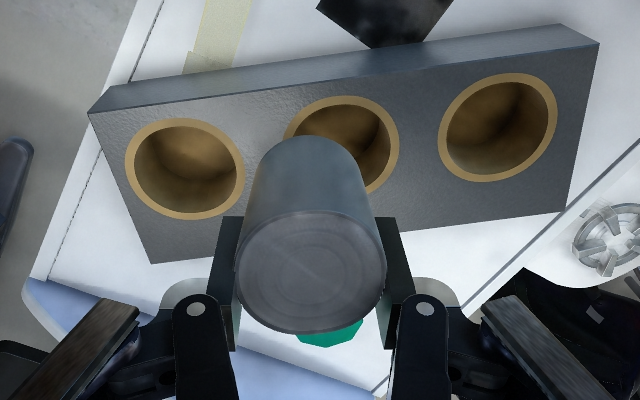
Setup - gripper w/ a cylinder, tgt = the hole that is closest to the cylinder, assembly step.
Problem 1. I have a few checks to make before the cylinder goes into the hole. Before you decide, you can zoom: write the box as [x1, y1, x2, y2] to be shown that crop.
[50, 0, 410, 360]
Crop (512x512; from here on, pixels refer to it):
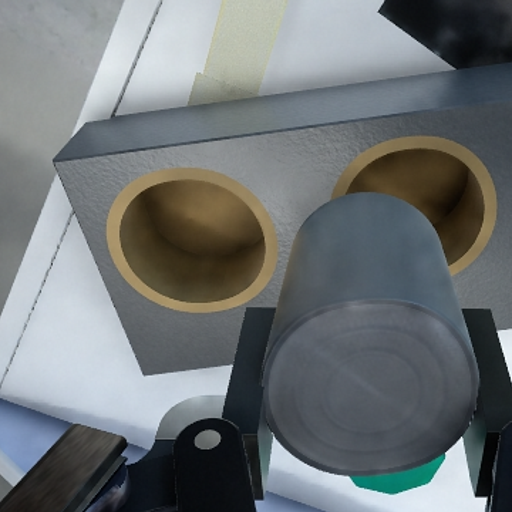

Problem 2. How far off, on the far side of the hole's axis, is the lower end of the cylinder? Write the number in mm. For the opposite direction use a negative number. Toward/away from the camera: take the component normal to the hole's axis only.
+1.1

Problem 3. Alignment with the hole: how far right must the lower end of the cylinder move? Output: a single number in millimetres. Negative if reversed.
+15.2

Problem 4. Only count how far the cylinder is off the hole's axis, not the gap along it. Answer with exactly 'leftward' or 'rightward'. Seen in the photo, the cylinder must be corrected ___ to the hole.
rightward

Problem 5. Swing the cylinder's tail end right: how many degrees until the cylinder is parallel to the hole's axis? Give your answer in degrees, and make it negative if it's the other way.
0

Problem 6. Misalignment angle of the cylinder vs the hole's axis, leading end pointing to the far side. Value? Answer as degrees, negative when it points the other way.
+7

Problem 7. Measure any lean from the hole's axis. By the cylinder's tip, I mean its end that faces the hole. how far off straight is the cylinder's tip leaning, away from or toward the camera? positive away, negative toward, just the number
+7°
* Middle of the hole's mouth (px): (413, 215)
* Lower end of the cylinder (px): (367, 264)
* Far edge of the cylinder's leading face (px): (376, 329)
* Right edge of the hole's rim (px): (485, 206)
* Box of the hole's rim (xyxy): [341, 148, 484, 275]
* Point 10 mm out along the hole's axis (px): (416, 231)
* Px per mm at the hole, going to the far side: 2.9
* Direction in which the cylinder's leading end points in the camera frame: [-0.03, -0.45, 0.89]

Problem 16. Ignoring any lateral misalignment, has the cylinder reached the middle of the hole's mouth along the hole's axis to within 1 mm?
No
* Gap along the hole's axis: 22.7 mm
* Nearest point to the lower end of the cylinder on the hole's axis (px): (420, 253)
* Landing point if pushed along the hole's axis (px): (364, 225)
